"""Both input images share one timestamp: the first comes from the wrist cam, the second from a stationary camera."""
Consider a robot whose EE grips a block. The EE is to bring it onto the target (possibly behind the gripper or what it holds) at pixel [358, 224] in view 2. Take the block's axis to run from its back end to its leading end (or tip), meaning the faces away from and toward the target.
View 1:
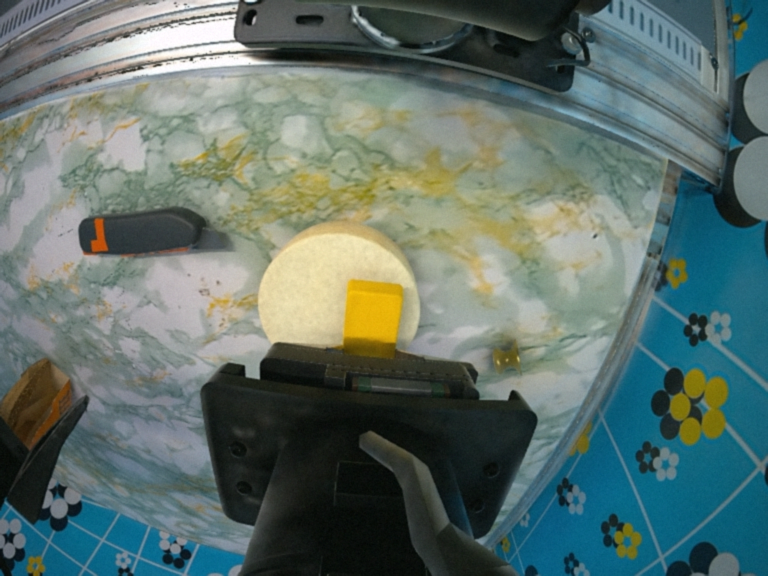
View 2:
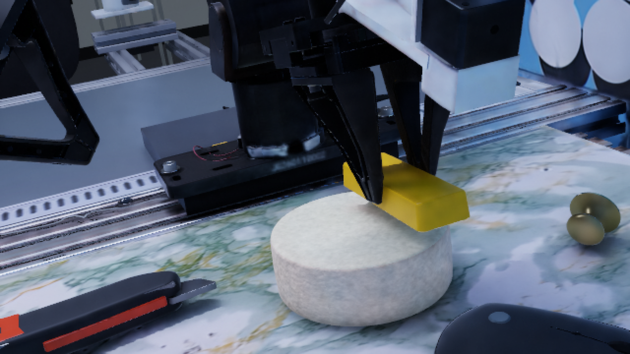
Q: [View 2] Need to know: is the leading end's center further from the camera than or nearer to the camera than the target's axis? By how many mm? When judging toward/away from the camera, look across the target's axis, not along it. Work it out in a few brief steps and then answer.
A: View 2: leading end at [401, 200], target at [358, 224]
View 1: leading end at [367, 354], target at [336, 315]
Let g be the gap along the axis, d the offset away from view 2's camera, and s the offset to the right in view 2
s ≈ 25.3 mm
In view 2 it looks 10.1 mm out along the axis: 0.9 g + 0.43 d - 0.01 s = 10.1
In view 1 it looks 18.9 mm out along the axis: 0.49 g - 0.83 d + 0.26 s = 18.9
Solving: g = 14.5 mm, d = -6.3 mm
Answer: Nearer, 6.3 mm
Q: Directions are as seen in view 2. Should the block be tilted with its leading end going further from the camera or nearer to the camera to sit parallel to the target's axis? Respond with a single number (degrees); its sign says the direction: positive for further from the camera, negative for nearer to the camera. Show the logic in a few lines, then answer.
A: If it were straight, the block would be seen about 66° from end-on
It's seen about 69° from end-on
Its back end leans 69 - 66 = 3° further from the camera, so its leading end points nearer to the camera
Answer: +3
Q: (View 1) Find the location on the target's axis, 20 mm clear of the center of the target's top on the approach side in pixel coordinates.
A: [333, 332]
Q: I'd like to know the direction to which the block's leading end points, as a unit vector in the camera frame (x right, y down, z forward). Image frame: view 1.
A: [-0.03, -0.35, 0.94]
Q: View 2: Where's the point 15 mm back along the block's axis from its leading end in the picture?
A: [398, 175]
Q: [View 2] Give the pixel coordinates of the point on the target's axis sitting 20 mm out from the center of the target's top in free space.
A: [354, 192]
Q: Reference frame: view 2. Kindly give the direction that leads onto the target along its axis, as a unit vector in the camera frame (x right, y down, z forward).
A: [0.13, 0.92, 0.36]
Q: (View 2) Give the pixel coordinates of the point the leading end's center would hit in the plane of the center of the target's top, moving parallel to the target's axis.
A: [403, 224]
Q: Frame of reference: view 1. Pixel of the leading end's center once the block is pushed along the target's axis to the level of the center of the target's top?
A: [367, 341]
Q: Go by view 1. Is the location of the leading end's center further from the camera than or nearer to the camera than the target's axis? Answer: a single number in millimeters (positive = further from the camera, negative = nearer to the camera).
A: +15.8
